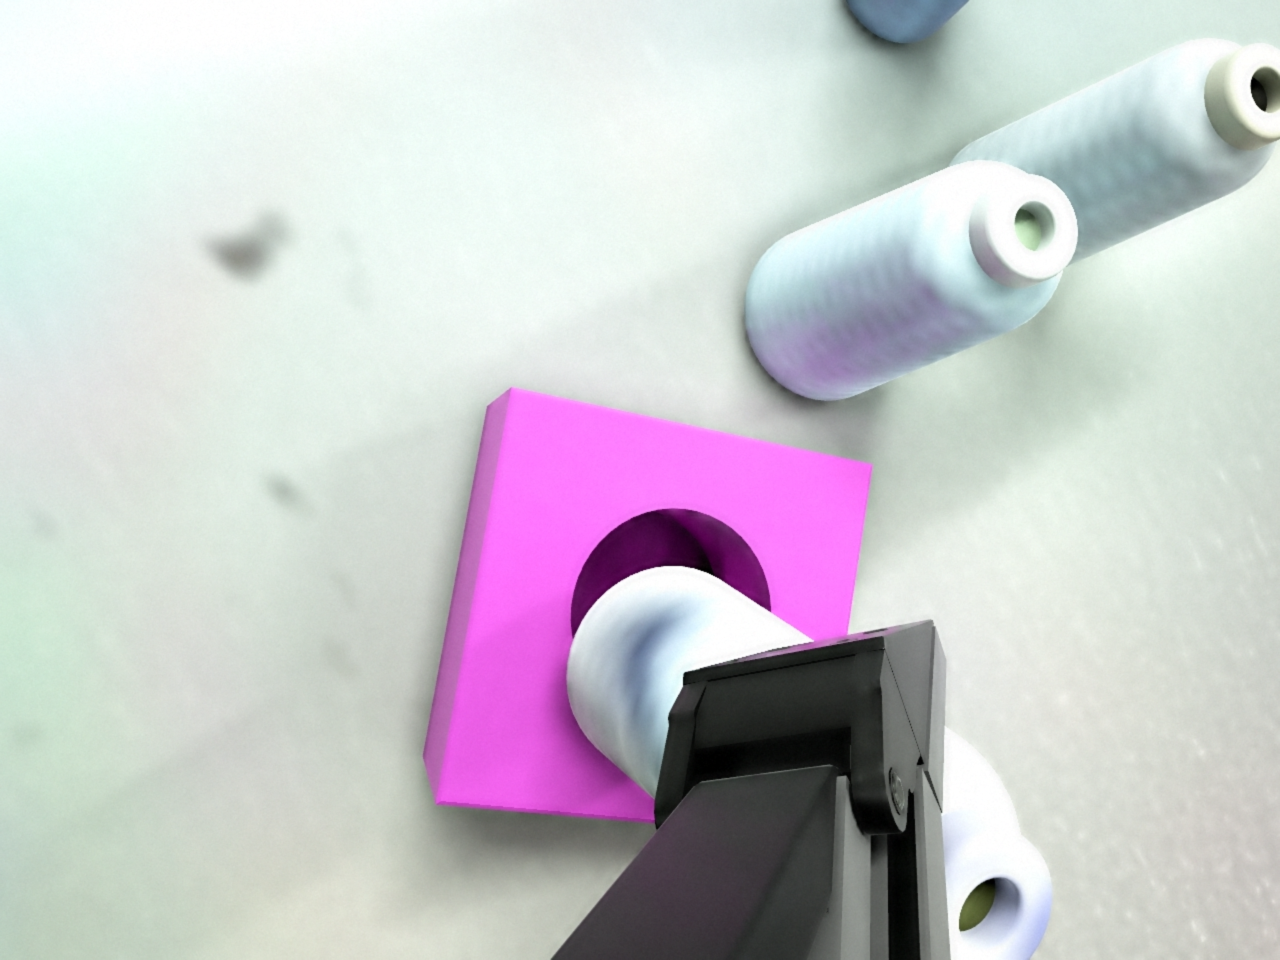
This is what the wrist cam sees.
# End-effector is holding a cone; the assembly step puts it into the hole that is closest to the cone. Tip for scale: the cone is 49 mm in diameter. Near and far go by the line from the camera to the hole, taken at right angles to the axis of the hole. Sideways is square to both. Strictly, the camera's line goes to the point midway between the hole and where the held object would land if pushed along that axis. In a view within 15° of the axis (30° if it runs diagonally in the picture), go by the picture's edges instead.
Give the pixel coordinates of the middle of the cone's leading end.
[661, 664]
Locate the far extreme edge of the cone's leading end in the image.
[743, 696]
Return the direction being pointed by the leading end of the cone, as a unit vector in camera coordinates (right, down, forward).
[-0.34, -0.09, 0.94]
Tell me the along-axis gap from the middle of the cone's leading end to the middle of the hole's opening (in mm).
10 mm
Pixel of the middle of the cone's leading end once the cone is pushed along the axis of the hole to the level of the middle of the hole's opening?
[649, 658]
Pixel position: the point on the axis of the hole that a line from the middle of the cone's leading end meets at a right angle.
[686, 618]
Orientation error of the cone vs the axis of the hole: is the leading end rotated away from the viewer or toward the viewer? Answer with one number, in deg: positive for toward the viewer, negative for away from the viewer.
5.9
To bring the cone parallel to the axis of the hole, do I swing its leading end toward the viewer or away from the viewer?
Away
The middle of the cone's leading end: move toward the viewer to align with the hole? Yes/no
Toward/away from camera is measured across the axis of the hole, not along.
No
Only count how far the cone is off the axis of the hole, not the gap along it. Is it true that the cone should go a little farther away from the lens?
Yes
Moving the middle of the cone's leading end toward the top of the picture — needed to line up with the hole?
Yes
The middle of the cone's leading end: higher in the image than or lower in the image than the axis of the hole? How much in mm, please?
Lower, 13 mm
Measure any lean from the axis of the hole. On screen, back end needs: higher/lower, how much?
Higher, 5.2°
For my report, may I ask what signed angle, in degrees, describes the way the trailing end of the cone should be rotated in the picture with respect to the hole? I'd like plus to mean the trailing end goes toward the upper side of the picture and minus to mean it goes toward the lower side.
+5.2°
